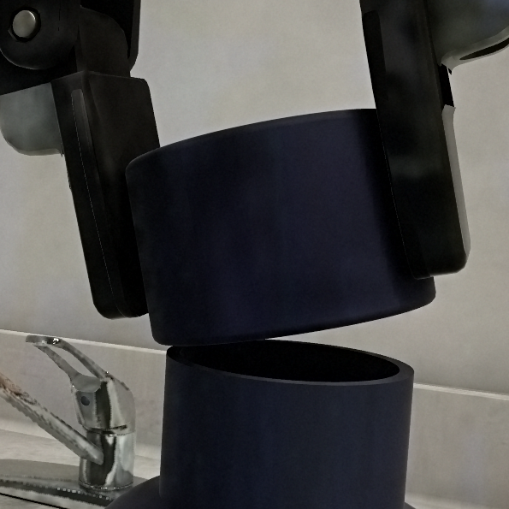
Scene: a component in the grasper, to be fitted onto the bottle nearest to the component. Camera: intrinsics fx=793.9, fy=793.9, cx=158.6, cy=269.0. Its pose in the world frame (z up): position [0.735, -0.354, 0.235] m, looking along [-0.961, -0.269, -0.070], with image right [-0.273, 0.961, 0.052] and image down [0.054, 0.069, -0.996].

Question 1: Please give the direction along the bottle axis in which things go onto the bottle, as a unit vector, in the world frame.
[0.00, 0.00, -1.00]
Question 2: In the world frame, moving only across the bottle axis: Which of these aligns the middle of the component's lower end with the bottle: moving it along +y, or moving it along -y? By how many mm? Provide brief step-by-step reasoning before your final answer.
Move right ≈ -0.2 mm, along [-0.10, 0.99, 0.00]
Move farther from the camera ≈ -1.8 mm, along [-0.99, -0.10, 0.00]
y: -0.2 × 0.99 + -1.8 × -0.1 = 0.0 mm
Answer: 0.0 mm
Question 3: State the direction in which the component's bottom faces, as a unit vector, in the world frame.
[0.01, 0.23, -0.97]
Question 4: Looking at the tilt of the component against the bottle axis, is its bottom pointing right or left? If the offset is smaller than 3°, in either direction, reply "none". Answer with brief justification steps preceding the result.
Bottom at (291, 320)
20 mm back along its center line: (269, 190)
If it were straight, that would be at (299, 188)
The difference has a component of 30.2 px left
At about 6.71 px/mm, that's 30.2 / 6.71 = 4.5 mm
Its top leans asin(4.5 / 20) = 13° that way, so its bottom points right
Answer: right
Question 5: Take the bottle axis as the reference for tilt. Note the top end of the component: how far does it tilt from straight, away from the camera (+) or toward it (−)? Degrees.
2°
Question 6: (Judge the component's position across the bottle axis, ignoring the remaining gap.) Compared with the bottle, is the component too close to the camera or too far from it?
Too far
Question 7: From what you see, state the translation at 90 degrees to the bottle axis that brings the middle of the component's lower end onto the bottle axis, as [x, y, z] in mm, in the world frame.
[1.8, -0.1, 0.0]
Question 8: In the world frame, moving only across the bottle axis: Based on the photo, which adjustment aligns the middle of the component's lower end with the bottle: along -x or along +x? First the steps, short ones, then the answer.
Move right ≈ -0.2 mm, along [-0.10, 0.99, 0.00]
Move farther from the camera ≈ -1.8 mm, along [-0.99, -0.10, 0.00]
x: -0.2 × -0.1 + -1.8 × -0.99 = 1.8 mm
Answer: +x
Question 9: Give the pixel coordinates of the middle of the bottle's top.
(287, 358)
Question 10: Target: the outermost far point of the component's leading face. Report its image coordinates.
(292, 309)
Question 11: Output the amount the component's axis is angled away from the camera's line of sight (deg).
85°
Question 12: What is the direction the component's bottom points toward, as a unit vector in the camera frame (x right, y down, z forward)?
[0.17, 0.99, 0.00]
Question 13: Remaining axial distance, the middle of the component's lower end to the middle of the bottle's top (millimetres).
5.5 mm
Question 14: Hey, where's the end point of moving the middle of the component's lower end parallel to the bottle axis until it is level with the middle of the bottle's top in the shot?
(289, 356)
